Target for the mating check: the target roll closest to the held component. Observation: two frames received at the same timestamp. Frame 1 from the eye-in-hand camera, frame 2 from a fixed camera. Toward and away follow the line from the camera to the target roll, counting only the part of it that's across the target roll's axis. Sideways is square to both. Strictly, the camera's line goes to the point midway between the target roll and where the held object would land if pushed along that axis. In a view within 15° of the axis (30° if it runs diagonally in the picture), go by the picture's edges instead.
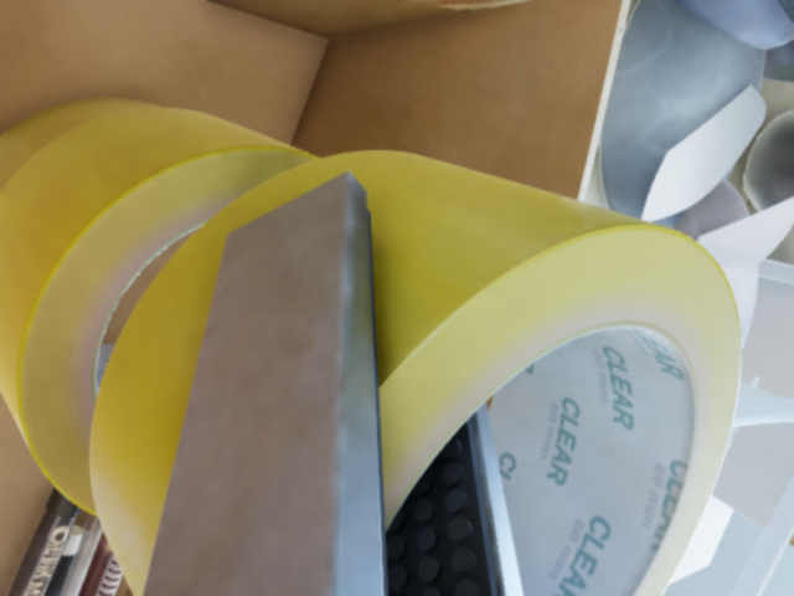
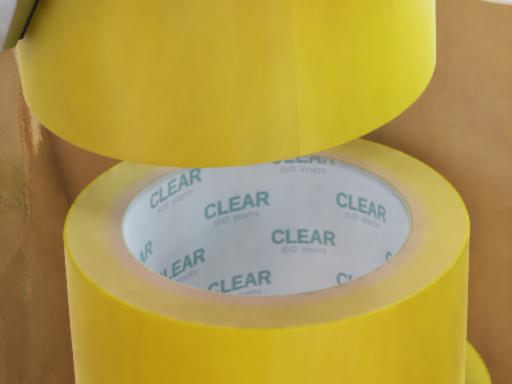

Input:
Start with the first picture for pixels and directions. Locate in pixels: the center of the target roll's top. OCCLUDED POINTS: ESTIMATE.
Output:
(247, 352)
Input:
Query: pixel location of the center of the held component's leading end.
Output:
(353, 400)
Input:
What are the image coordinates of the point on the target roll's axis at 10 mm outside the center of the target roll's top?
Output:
(264, 367)
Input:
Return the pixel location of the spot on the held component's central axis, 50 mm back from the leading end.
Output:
(504, 522)
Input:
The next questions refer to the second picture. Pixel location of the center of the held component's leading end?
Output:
(228, 64)
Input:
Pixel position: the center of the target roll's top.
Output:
(266, 219)
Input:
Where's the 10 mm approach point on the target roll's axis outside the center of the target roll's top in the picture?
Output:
(265, 189)
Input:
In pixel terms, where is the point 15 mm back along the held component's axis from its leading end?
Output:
(224, 16)
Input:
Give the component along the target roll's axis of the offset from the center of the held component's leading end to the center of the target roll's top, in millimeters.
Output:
49 mm
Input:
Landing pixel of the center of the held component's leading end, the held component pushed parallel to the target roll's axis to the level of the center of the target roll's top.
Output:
(233, 214)
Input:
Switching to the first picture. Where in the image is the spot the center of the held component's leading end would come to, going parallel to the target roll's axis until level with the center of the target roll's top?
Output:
(253, 320)
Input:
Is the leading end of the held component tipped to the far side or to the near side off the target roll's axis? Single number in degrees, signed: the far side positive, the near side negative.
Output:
3
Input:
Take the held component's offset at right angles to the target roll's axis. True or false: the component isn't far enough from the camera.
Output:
True
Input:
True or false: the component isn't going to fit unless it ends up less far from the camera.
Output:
False
